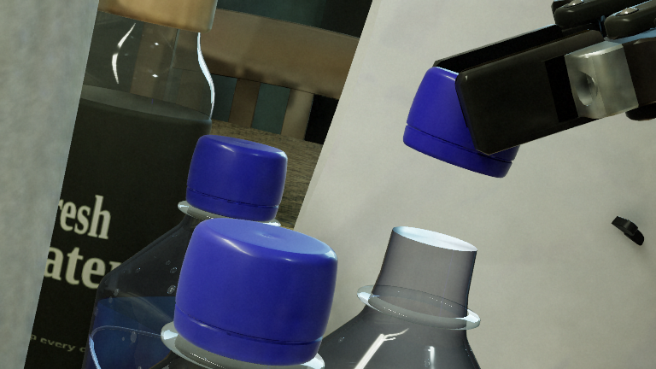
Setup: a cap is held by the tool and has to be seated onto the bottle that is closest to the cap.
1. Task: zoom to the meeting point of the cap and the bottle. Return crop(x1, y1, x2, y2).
crop(360, 90, 550, 280)
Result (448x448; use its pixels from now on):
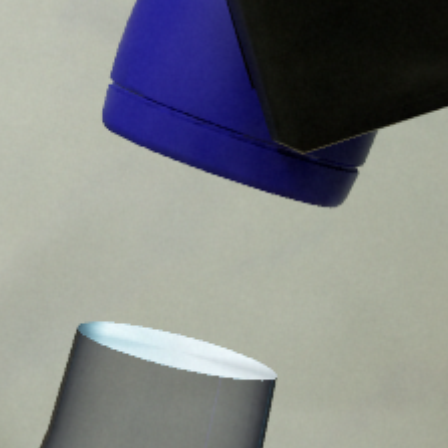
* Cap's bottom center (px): [220, 165]
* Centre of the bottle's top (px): [177, 350]
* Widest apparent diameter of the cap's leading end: 259 px
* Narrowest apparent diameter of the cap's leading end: 22 px
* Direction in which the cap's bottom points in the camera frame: [-0.32, 0.94, 0.14]
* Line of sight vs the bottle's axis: 81°
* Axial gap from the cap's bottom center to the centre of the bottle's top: 20.4 mm
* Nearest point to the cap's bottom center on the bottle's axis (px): [220, 172]
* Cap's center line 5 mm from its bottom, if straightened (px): [230, 122]
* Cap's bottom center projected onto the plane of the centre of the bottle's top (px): [178, 338]

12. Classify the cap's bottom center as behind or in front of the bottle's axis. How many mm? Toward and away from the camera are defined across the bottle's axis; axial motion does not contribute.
Behind, 8.2 mm

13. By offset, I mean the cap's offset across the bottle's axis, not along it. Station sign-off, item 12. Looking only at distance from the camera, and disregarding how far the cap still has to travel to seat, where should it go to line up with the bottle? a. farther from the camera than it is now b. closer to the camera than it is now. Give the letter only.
b

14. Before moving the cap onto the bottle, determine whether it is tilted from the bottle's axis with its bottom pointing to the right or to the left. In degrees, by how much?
Left, 6°

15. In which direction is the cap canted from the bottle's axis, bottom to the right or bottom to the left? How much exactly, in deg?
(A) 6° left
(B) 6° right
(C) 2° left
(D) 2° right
A
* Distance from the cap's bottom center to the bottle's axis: 8.2 mm
